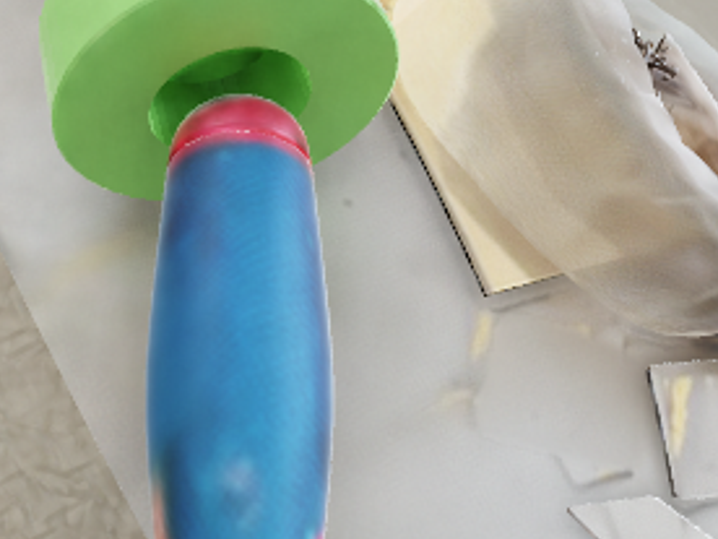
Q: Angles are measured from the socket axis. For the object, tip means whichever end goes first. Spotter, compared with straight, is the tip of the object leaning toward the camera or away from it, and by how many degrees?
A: Away from the camera, 7°
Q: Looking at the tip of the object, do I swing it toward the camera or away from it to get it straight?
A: Toward
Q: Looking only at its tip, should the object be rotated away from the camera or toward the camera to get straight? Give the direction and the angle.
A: Toward the camera, 7°
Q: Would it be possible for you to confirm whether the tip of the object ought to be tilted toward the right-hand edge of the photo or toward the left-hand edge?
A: It ought to be tilted toward the left-hand edge.
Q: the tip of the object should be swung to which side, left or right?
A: left
